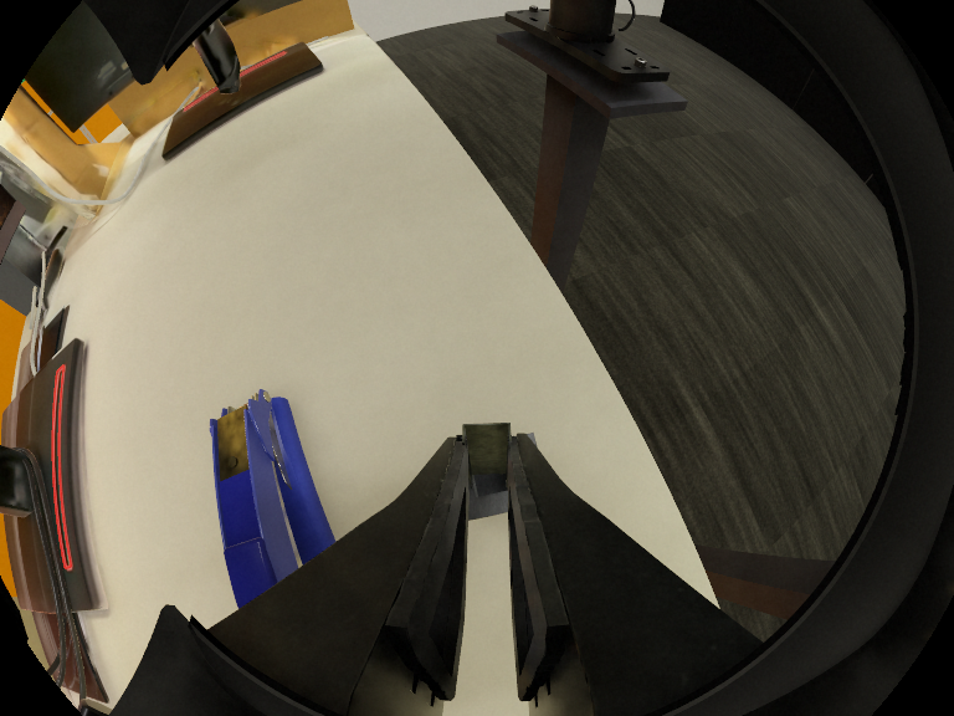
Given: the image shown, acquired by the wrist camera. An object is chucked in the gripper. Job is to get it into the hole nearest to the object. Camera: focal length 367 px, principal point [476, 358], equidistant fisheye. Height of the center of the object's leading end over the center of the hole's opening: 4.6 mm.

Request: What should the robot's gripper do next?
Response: Swing the object's back end 18° toward the bottom of the picture, pivoting on its lower end. Roll it 11° anticlockwise, as seen from its back end. Move the object 2 mm to the right. Then push it straight in.
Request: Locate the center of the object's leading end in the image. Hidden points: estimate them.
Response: [489, 480]
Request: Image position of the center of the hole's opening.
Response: [495, 479]
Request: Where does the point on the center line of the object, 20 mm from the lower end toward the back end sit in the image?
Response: [487, 455]
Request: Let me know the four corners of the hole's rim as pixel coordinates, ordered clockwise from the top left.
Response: [470, 471], [515, 461], [521, 487], [475, 497]
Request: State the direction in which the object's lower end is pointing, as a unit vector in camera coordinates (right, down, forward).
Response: [0.05, 0.64, 0.77]
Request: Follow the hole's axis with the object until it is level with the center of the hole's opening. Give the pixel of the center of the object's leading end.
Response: [489, 481]
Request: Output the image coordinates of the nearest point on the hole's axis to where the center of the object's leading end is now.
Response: [495, 479]
